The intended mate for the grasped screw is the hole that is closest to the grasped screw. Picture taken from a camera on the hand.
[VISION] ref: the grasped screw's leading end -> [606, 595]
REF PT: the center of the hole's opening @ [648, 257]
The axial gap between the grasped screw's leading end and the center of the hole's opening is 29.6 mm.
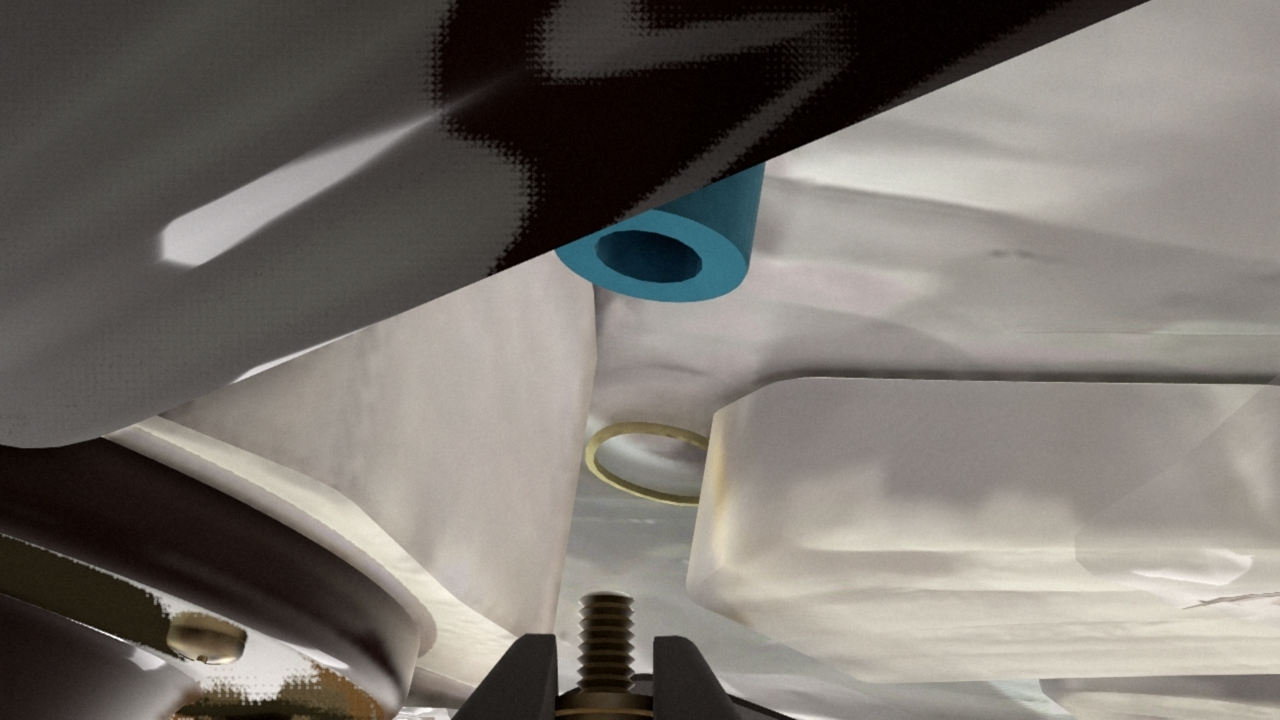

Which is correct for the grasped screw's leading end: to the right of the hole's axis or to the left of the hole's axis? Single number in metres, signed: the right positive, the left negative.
+0.002

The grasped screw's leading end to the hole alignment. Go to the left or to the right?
Left

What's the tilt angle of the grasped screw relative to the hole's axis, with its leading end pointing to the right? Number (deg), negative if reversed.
-10

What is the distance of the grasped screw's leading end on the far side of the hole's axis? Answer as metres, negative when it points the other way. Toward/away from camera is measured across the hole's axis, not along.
+0.006

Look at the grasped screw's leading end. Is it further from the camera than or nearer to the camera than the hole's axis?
Further
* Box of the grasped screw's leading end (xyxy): [578, 588, 635, 601]
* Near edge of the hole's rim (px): [653, 231]
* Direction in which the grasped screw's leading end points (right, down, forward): [0.00, -0.92, 0.38]
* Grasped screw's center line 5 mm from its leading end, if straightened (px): [596, 653]
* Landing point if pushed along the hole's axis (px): [663, 289]
